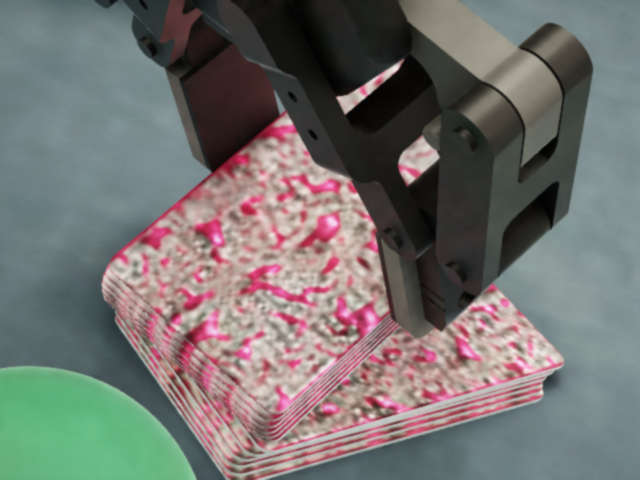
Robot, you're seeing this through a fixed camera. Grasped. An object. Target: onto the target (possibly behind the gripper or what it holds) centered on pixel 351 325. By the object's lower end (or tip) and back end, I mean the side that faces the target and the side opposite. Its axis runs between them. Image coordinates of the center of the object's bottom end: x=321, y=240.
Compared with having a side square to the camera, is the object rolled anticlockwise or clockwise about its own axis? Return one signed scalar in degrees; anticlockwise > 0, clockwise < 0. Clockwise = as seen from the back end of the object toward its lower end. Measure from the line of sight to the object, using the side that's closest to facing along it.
32

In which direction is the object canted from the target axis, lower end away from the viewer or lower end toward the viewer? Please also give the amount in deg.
Away, 24°

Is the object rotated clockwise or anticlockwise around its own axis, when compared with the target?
Anticlockwise

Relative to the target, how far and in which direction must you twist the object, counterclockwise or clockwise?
Twist it 13° clockwise.
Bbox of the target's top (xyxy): [123, 218, 572, 457]
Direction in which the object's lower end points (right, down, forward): [0.15, 0.54, 0.83]
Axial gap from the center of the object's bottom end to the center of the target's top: 21.9 mm
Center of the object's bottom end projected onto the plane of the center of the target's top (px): x=301, y=313
